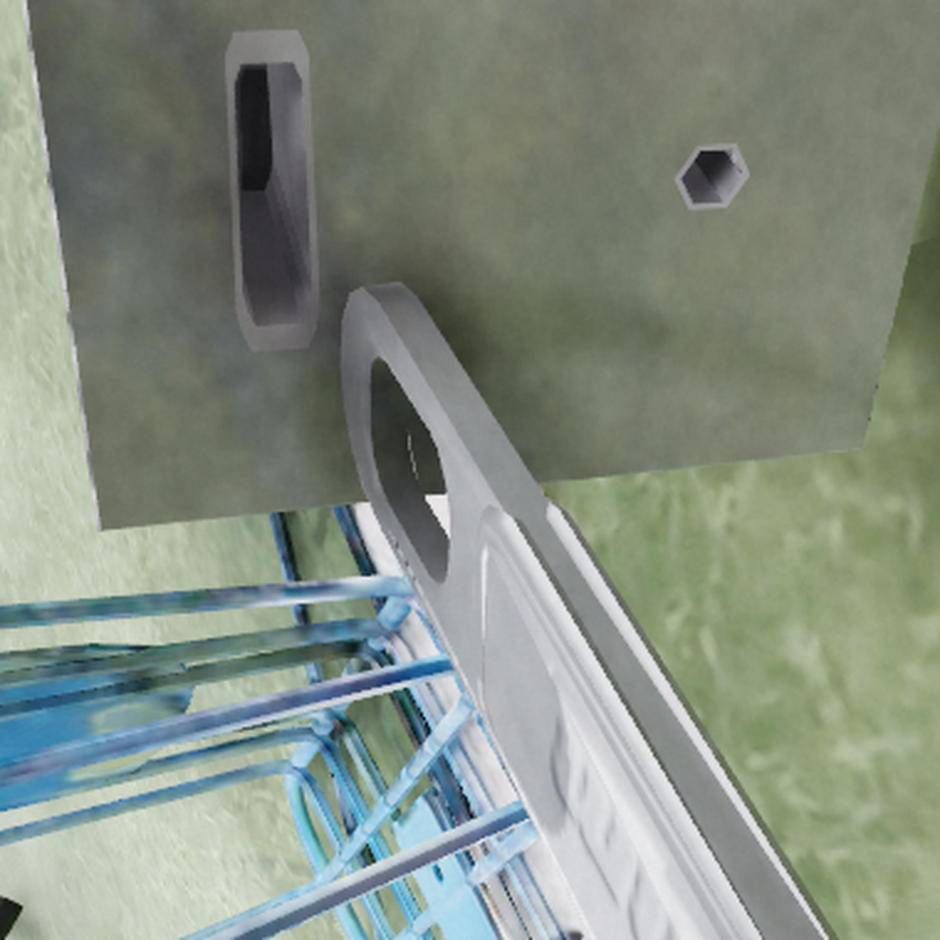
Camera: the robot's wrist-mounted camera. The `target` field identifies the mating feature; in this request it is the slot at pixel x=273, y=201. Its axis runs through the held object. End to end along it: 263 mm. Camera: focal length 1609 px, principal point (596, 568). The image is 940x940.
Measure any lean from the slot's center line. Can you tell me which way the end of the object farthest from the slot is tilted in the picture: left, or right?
Right
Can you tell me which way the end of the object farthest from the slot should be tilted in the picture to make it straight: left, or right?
Left
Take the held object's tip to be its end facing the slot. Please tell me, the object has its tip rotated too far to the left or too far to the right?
Too far to the left.
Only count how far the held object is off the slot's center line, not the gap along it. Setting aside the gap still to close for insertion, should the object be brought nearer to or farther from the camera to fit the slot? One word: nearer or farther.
nearer
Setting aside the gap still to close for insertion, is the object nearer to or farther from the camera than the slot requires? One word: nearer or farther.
farther
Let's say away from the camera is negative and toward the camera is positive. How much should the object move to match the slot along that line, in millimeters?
+17.1 mm
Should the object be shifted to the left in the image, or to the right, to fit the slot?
It should be shifted to the left.
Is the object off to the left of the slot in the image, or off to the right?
It's off to the right.
